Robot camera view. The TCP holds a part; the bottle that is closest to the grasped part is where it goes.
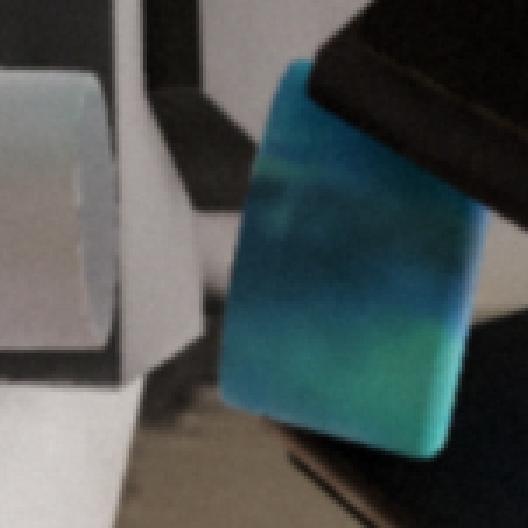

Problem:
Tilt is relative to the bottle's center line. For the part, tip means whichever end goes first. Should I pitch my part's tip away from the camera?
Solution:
No.
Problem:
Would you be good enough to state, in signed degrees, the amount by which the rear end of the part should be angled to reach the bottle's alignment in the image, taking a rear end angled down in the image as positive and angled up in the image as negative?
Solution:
-14°
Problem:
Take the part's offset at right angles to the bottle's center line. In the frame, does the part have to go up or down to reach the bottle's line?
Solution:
It has to go up in the frame.
